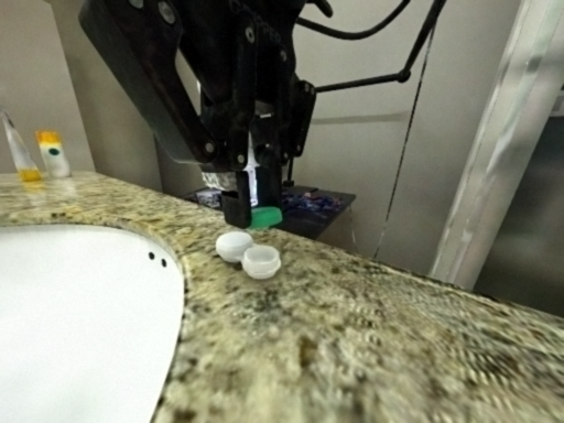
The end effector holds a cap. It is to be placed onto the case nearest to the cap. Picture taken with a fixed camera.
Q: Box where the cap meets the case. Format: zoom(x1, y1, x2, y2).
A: zoom(190, 180, 310, 300)
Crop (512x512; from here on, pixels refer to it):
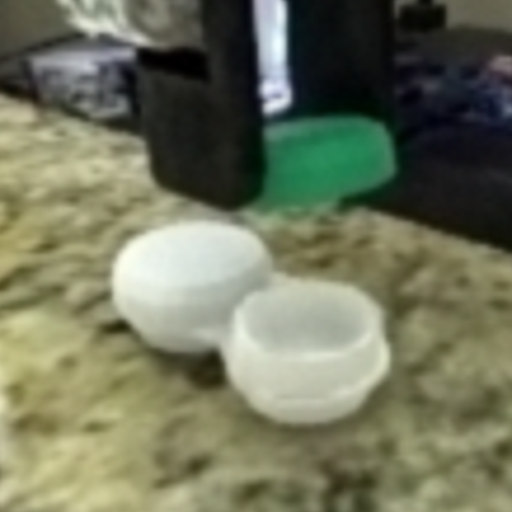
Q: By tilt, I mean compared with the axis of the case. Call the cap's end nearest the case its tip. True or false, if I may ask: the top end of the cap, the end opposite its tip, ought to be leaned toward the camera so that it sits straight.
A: True
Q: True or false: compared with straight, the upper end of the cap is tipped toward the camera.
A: False
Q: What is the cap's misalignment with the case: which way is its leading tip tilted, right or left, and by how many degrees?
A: Right, 9.6 degrees
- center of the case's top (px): (308, 315)
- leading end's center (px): (306, 185)
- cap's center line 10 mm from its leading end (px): (297, 129)
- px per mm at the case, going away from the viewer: 2.9
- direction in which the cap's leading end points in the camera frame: [0.14, 0.98, 0.15]
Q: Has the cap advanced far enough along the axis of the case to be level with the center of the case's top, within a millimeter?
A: no
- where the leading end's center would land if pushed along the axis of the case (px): (305, 306)
